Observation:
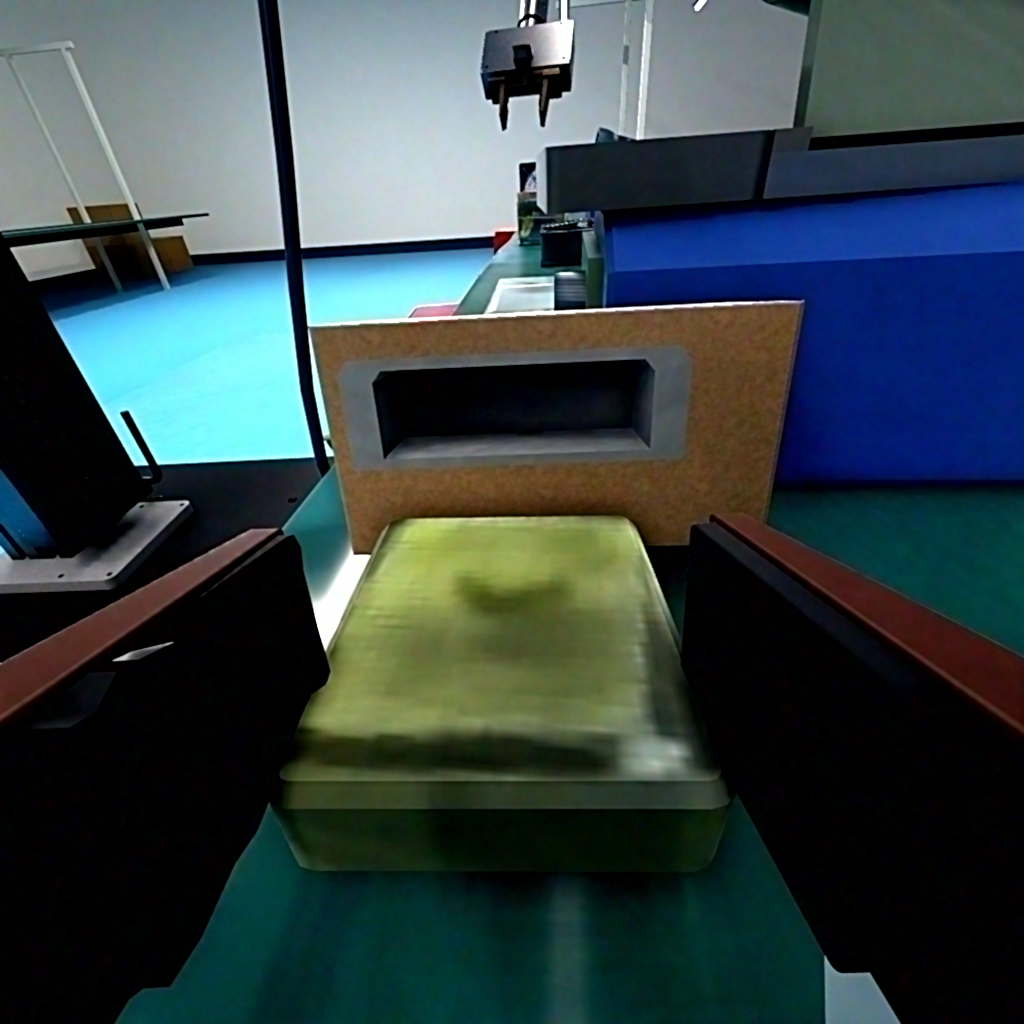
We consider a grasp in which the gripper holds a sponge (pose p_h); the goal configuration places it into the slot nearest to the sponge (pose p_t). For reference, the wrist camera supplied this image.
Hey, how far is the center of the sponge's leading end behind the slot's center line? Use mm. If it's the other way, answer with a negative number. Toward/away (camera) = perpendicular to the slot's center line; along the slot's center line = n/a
+30.3

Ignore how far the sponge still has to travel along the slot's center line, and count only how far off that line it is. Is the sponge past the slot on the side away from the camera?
Yes

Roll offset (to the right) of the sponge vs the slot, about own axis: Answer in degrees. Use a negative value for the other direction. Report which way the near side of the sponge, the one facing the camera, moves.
+1

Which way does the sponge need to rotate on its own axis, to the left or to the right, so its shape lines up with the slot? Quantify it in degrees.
left, 1°

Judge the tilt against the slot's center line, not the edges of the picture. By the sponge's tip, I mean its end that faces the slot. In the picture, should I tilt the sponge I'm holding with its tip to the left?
No

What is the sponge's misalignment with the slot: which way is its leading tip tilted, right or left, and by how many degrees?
Left, 2 degrees

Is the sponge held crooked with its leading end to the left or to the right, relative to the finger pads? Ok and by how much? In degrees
right, 2°

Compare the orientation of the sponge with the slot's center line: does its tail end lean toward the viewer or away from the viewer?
away

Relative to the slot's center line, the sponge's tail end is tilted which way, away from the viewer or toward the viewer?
away

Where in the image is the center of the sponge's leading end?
[509, 543]

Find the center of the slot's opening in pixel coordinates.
[513, 411]

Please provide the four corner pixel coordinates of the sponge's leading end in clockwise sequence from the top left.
[389, 516], [628, 512], [622, 569], [399, 571]

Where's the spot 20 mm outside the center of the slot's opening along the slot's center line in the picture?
[509, 434]

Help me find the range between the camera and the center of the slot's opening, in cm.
10.5 cm

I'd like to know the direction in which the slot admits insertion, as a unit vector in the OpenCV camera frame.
[0.03, -0.39, 0.92]

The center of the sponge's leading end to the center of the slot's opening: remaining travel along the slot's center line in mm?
Unclear from nearly end-on: probably 0 to 5 mm. A look from the side would help.

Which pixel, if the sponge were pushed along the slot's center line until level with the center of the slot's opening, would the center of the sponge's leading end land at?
[509, 538]

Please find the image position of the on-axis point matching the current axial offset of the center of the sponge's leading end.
[512, 413]
